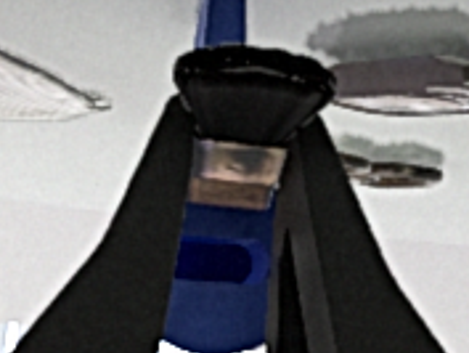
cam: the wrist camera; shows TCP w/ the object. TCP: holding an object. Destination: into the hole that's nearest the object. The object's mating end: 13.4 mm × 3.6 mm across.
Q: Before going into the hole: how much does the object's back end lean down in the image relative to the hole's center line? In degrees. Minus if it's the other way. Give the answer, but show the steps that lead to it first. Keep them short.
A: Leading end at (227, 198)
30 mm back along its center line: (249, 101)
If it were straight, that would be at (248, 180)
The difference has a component of 79.9 px up in the image
At about 8.33 px/mm, that's 79.9 / 8.33 = 9.6 mm
Its back end leans asin(9.6 / 30) = 19° that way, so its leading end points down in the image
Answer: -19
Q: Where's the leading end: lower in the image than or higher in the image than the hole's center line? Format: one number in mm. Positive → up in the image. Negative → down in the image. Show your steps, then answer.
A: Leading end at (227, 198), hole at (215, 259)
Gap along the axis ≈ 8.9 mm
Pushed straight in, it lands at (222, 202)
Its miss has a component of 57.4 px up in the image
Scale that way ≈ 6.8 px/mm
Offset = 57.4 / 6.8 = 8.4 mm
Answer: +8.4
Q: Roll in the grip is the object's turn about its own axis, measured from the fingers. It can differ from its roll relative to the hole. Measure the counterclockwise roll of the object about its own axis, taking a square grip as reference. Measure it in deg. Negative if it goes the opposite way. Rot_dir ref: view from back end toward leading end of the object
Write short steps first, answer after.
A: Across its leading end, its midline runs from (185, 193) to (268, 202)
Square in the fingers, that would run from (185, 192) to (268, 203)
So it's rolled about 0°
Answer: 0
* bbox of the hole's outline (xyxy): [160, 235, 269, 283]
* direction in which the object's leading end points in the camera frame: [-0.06, 0.53, 0.85]
